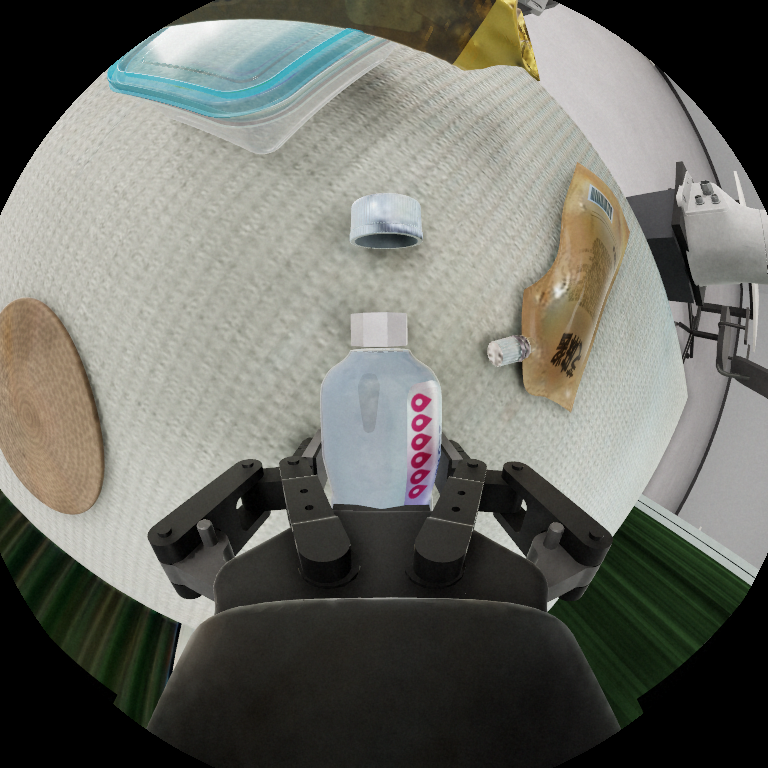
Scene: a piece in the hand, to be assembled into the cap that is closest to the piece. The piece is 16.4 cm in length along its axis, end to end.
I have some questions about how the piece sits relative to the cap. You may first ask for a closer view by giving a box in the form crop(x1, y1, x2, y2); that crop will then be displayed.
crop(230, 110, 590, 470)
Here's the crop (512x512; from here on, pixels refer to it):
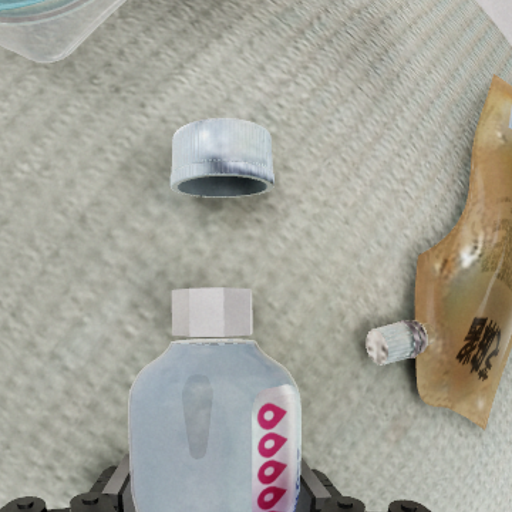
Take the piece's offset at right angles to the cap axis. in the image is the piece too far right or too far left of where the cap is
too far left
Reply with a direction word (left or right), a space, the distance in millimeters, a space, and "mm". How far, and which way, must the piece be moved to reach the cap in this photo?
right 3 mm
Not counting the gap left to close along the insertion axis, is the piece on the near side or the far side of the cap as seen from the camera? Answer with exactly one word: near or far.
far
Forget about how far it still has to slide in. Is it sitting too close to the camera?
No
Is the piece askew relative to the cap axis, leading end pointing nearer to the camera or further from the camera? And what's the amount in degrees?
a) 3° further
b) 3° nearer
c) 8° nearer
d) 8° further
a
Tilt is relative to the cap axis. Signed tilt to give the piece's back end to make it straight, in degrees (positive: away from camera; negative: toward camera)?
+3°
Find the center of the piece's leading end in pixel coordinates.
(212, 289)
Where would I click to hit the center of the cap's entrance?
(222, 186)
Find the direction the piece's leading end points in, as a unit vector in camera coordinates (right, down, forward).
[0.00, -0.98, -0.20]
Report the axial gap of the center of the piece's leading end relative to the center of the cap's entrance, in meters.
0.031 m
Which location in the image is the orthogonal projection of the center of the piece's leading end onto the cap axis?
(222, 289)
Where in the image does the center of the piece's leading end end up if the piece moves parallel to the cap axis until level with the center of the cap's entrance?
(212, 189)
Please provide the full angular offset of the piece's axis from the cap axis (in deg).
3°
